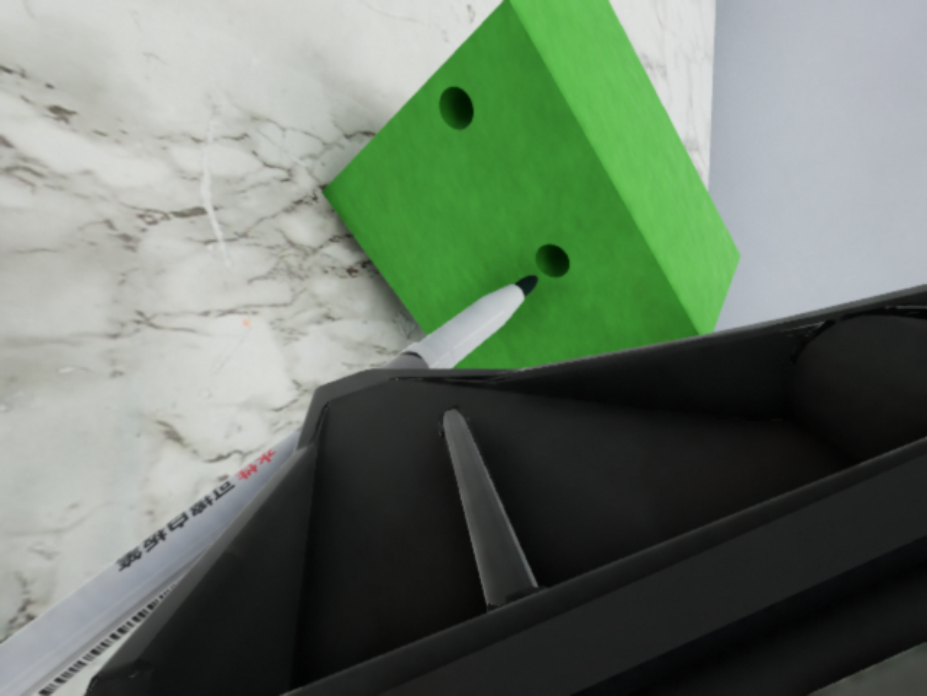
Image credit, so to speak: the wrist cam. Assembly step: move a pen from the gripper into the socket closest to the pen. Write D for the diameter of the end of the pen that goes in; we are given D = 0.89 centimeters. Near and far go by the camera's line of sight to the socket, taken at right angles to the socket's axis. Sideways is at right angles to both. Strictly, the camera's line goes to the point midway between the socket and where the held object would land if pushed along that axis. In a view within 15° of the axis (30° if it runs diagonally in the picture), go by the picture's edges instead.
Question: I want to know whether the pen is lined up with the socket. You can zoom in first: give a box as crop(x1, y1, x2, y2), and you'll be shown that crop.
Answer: crop(440, 210, 600, 370)
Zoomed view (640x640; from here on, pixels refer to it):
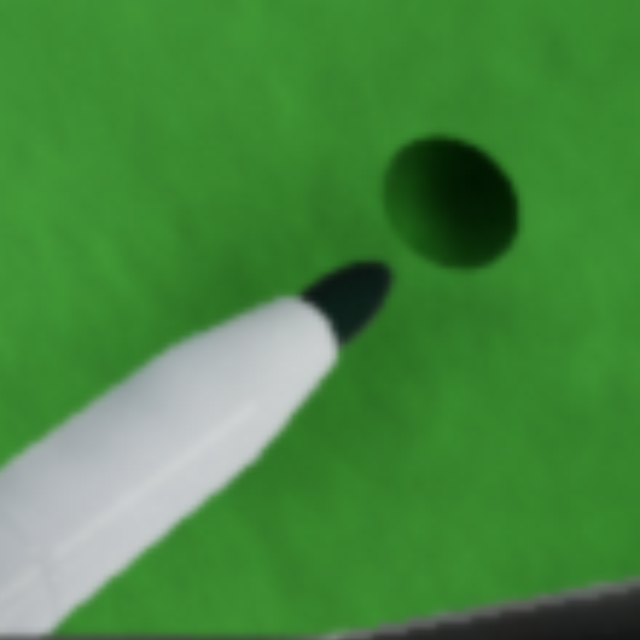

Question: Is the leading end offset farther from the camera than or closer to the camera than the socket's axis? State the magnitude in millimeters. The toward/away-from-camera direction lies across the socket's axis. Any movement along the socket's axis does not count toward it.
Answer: Farther, 4 mm

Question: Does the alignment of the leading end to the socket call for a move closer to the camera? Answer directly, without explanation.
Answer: Yes

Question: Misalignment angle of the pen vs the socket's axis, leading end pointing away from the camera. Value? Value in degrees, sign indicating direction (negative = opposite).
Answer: -9

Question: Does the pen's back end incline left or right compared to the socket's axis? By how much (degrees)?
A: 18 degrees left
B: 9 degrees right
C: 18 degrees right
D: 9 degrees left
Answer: D

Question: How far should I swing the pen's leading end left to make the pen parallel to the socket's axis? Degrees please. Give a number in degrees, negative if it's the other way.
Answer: 9
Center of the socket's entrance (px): [449, 204]
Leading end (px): [386, 269]
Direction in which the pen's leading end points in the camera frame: [0.68, -0.54, 0.50]
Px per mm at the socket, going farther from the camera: 12.6

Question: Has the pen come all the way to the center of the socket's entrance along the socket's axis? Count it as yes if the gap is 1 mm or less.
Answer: No
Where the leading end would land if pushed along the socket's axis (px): [413, 238]
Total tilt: 12 degrees
